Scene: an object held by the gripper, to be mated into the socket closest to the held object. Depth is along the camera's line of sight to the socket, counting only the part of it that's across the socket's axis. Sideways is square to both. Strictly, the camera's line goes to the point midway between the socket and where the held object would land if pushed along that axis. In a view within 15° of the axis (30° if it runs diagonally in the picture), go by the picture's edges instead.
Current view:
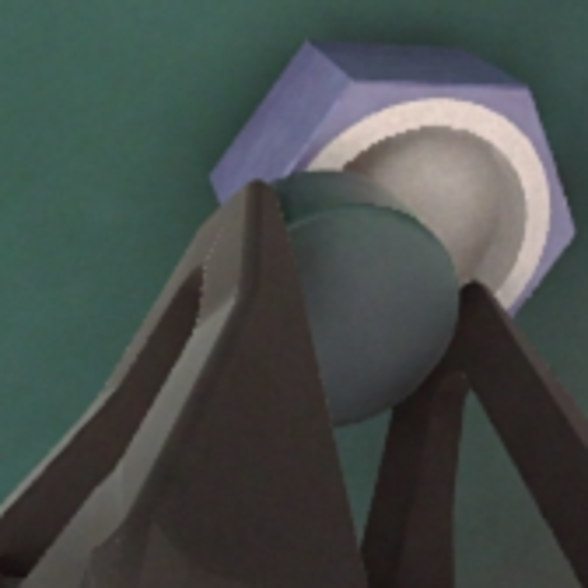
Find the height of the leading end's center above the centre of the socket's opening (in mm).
1.1 mm

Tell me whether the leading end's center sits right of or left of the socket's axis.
Left

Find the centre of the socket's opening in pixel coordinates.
[420, 240]

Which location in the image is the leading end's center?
[312, 280]

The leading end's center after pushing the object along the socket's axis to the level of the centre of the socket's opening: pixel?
[310, 277]

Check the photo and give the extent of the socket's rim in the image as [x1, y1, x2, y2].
[303, 126, 527, 343]

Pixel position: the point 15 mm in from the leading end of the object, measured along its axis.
[339, 326]

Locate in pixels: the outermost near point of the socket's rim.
[362, 151]

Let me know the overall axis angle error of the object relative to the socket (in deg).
1 degree
